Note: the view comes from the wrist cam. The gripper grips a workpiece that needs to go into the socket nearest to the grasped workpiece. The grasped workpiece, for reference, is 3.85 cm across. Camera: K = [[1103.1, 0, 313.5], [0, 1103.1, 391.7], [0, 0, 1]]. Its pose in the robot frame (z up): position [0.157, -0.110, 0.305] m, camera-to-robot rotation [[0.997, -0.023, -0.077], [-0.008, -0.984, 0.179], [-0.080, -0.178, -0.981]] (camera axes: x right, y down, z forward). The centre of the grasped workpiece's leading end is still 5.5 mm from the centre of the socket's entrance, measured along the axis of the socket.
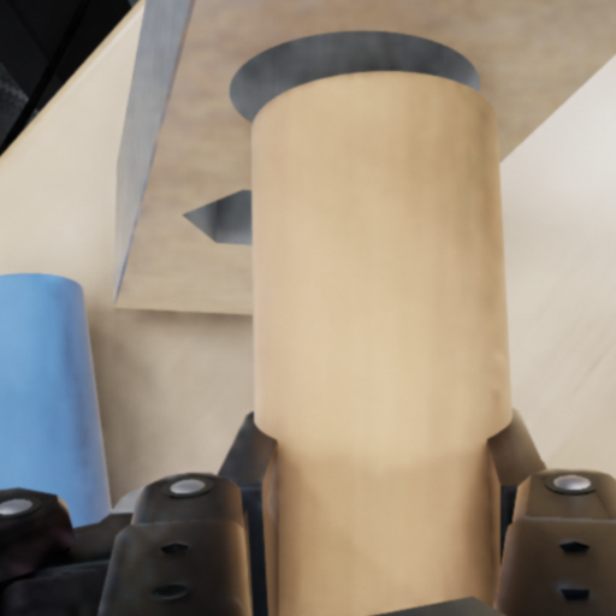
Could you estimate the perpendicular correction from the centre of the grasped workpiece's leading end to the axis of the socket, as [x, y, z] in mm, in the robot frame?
[-2.9, 0.0, 0.2]
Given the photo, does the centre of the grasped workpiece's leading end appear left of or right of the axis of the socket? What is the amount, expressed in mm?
2.9 mm right
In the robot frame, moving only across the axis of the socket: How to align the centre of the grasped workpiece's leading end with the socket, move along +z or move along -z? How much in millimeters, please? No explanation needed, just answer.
0.2 mm +z
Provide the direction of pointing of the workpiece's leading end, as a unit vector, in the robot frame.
[-0.01, 1.00, 0.00]
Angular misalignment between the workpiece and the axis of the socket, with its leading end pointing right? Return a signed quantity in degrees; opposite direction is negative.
-1
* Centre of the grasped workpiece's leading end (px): (373, 127)
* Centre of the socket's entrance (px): (354, 94)
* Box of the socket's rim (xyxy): [229, 30, 479, 144]
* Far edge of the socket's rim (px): (356, 144)
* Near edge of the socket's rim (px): (352, 30)
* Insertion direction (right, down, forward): [-0.01, -0.98, 0.18]
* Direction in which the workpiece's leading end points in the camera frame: [-0.02, -0.98, 0.18]
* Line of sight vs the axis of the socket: 65 deg
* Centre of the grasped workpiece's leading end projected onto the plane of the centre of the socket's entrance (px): (373, 93)
